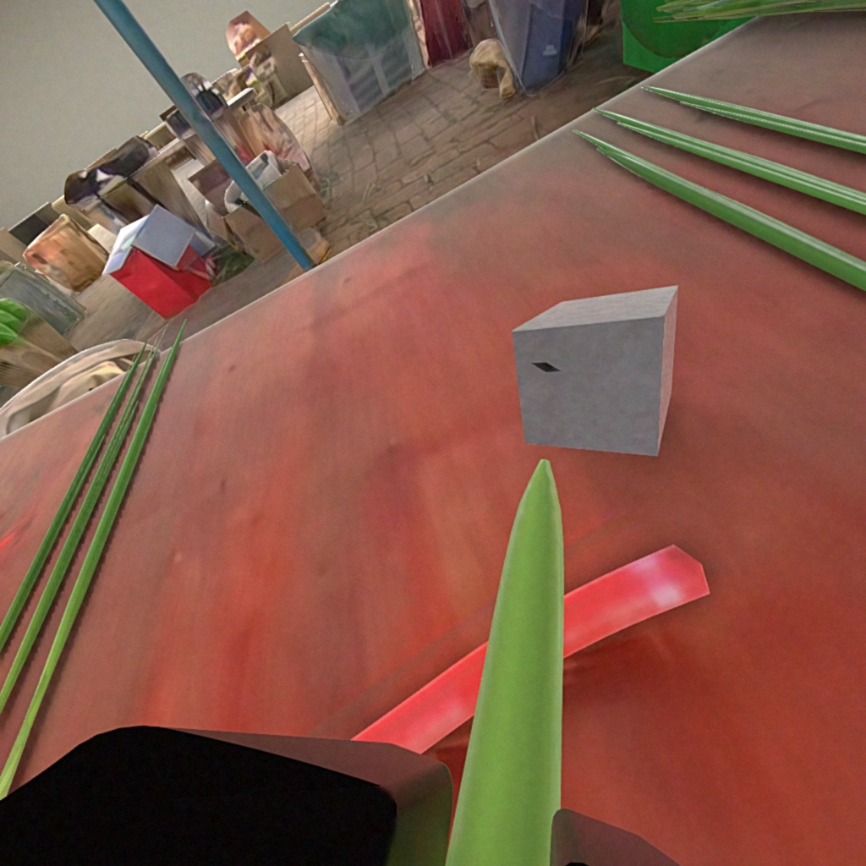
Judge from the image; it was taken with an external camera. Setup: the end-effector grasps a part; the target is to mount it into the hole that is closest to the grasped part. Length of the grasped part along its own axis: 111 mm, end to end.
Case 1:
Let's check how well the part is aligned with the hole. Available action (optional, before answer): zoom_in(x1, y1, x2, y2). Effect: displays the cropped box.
zoom_in(410, 300, 730, 620)
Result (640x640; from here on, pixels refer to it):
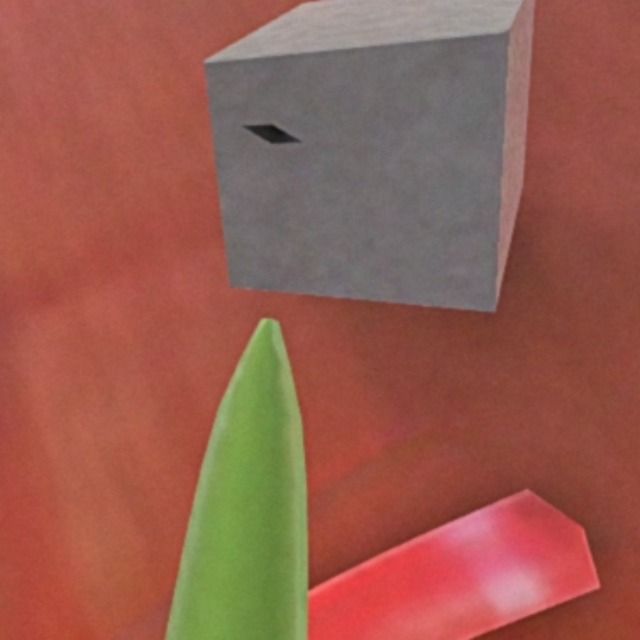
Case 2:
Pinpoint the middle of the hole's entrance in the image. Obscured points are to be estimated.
(271, 134)
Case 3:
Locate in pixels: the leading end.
(269, 318)
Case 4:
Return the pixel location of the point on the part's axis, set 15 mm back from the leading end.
(257, 436)
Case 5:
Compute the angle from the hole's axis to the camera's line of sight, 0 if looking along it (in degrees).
25
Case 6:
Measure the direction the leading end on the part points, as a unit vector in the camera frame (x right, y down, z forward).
[0.32, -0.47, 0.83]
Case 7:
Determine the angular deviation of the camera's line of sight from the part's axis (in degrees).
32
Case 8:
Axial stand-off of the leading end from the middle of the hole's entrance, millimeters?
25.9 mm
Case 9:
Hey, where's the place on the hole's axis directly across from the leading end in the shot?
(172, 225)
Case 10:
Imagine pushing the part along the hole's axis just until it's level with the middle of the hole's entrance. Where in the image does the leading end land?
(347, 203)
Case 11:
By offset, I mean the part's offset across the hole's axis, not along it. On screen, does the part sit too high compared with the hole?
No
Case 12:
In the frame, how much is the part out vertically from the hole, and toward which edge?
6.1 mm, toward the bottom edge
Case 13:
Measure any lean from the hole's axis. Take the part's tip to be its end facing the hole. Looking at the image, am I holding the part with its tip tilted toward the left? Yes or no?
Yes
